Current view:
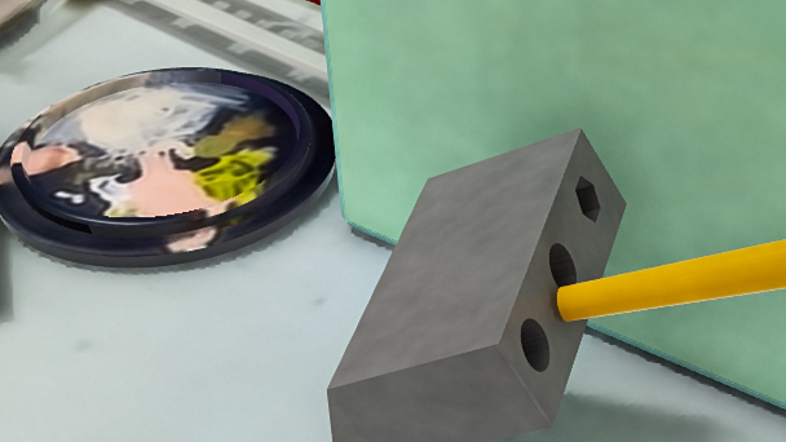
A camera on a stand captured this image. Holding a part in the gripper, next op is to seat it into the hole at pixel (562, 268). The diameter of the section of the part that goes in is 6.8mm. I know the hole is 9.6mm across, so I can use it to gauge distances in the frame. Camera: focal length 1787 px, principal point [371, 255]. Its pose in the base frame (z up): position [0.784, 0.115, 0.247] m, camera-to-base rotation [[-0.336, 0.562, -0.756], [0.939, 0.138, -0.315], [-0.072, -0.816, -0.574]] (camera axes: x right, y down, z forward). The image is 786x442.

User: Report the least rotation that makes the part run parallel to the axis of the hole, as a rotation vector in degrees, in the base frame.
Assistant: [6, 1, -1]

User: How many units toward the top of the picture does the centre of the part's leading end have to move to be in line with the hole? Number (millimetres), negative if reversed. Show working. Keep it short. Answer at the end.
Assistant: Leading end at [564, 304], hole at [562, 268]
Gap along the axis ≈ 1.4 mm
Pushed straight in, it lands at [558, 306]
Its miss has a component of 34.6 px toward the bottom of the picture
Scale that way ≈ 5.56 px/mm
Offset = 34.6 / 5.56 = 6.2 mm
Answer: 6.2

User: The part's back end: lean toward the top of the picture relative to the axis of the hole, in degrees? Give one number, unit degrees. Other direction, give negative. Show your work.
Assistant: Leading end at [564, 304]
20 mm back along its center line: [669, 285]
If it were straight, that would be at [664, 276]
The difference has a component of 9.8 px toward the bottom of the picture
At about 5.81 px/mm, that's 9.8 / 5.81 = 1.7 mm
Its back end leans asin(1.7 / 20) = 5° that way, so its leading end points toward the top of the picture
Answer: -5

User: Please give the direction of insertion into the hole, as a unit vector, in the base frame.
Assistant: [0.00, -0.89, -0.46]

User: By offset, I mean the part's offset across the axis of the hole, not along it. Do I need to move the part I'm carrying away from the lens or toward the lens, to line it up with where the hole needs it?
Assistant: I need to move it away from the lens.

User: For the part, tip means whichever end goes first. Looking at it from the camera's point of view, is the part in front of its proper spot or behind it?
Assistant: front

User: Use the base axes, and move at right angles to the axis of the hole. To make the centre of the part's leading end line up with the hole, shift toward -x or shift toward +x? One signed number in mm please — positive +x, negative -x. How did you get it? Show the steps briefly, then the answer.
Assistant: Move toward the bottom of the picture ≈ -6.2 mm, along [0.48, 0.40, -0.78]
Move away from the viewer ≈ 5.9 mm, along [-0.88, 0.22, -0.43]
x: -6.2 × 0.48 + 5.9 × -0.88 = -8.2 mm
Answer: -8.2

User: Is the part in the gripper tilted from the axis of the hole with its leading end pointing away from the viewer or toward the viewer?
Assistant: Toward

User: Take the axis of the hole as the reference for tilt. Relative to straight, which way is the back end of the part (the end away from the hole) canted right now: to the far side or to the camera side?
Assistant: Far side

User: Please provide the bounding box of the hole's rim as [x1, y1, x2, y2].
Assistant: [548, 242, 576, 294]

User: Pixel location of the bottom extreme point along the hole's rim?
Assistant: [570, 294]

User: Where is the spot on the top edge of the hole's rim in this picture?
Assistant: [555, 243]

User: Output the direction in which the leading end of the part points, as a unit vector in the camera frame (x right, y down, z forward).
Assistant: [-0.86, 0.18, 0.48]
